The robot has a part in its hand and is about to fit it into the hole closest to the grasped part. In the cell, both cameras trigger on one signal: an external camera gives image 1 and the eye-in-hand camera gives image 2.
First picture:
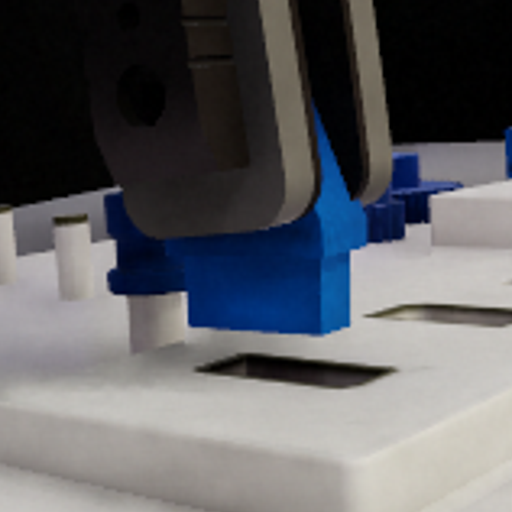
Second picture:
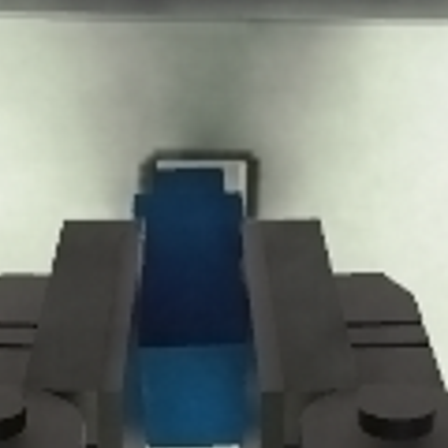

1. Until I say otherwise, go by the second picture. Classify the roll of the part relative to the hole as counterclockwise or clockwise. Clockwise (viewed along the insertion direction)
Counterclockwise
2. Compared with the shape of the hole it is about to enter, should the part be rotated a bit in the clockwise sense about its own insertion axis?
Yes
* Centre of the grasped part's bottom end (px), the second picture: (195, 254)
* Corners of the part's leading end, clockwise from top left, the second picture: (152, 169), (223, 163), (236, 336), (168, 341)
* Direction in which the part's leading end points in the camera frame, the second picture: [0.01, -0.28, 0.96]
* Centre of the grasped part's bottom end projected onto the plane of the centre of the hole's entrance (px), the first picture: (271, 368)
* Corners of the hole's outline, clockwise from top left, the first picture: (199, 369), (245, 354), (389, 369), (346, 386)
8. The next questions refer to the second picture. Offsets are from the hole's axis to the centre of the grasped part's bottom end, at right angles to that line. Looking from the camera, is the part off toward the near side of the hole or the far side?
Near side
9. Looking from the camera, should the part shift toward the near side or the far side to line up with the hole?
Far side
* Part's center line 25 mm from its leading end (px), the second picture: (199, 391)
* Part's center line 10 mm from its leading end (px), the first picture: (264, 238)
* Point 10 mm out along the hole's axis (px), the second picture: (200, 306)
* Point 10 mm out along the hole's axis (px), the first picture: (288, 281)
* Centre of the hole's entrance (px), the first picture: (292, 369)
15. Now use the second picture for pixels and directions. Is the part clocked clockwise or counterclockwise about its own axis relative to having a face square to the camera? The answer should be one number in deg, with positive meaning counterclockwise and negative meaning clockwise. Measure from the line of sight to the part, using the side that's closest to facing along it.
3
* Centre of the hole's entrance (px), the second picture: (198, 258)
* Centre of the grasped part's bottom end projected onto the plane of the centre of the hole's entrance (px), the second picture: (194, 232)
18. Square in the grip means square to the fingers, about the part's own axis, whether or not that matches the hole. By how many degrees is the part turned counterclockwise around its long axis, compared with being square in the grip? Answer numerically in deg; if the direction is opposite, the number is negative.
4
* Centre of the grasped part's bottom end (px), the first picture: (268, 326)
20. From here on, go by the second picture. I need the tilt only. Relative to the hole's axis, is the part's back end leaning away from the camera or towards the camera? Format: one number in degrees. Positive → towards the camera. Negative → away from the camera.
0
